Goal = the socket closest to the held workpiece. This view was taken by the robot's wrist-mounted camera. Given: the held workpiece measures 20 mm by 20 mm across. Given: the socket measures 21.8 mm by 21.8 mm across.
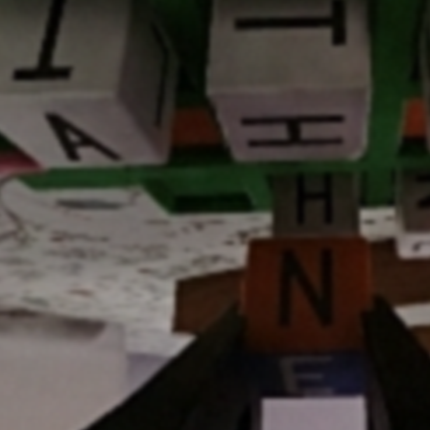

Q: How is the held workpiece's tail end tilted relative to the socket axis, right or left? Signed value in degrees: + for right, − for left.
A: -1

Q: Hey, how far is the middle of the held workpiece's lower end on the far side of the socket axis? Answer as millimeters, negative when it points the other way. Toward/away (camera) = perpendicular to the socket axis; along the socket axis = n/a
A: 0.2

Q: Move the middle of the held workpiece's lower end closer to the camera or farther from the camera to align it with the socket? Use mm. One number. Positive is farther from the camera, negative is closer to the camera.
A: -0.2

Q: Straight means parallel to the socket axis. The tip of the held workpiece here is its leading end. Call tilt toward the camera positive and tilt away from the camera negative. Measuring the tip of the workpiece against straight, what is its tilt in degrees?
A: -19°

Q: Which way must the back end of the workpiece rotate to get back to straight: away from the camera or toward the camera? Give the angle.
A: Away from the camera, 19°

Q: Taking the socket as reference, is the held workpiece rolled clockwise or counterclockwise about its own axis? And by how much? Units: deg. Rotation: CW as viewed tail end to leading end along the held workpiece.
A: clockwise, 2 degrees

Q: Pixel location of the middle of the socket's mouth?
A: [309, 136]

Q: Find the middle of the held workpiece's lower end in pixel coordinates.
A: [310, 266]

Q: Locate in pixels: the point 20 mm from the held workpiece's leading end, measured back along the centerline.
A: [308, 376]

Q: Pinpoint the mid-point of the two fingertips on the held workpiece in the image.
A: [310, 331]

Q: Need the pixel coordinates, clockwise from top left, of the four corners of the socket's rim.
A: [239, 108], [370, 102], [367, 160], [261, 164]

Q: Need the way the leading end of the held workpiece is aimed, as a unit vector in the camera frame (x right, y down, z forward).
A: [0.00, -0.74, 0.67]

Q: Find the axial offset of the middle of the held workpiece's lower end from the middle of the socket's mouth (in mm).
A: 26.3 mm

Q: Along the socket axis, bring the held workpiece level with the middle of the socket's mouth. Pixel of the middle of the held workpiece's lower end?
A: [309, 137]

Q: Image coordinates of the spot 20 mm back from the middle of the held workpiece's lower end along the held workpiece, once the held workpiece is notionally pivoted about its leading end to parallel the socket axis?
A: [310, 385]

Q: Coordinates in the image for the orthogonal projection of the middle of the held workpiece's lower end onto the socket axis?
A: [310, 266]
